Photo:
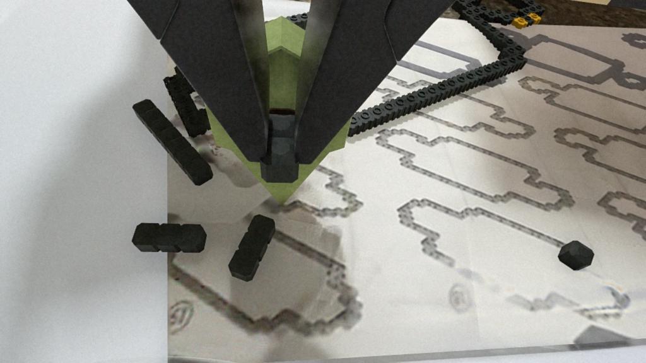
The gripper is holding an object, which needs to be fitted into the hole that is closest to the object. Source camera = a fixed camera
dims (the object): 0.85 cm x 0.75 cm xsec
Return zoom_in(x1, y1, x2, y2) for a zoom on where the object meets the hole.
zoom_in(180, 20, 380, 220)
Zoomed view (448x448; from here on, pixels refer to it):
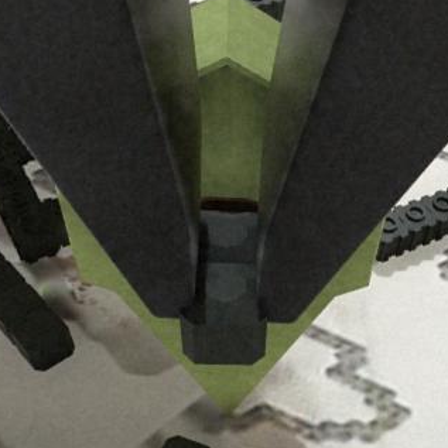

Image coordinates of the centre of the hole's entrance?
(227, 225)

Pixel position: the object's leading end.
(228, 230)

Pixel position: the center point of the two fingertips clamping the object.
(230, 282)

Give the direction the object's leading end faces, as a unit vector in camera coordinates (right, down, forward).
[-0.05, -0.81, 0.59]

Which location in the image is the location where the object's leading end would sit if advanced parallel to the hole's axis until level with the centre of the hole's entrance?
(229, 180)

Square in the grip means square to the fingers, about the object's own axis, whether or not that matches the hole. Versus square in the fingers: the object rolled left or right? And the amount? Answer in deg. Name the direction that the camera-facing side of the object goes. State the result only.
Left, 2°

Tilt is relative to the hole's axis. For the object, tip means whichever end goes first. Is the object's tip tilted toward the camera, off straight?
No.

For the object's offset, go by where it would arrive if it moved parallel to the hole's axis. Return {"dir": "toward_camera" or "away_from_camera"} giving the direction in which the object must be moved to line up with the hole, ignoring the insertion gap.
{"dir": "away_from_camera"}

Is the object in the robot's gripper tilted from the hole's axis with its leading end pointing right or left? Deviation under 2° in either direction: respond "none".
none

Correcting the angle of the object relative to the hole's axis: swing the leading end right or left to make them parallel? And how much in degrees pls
Left, 1°
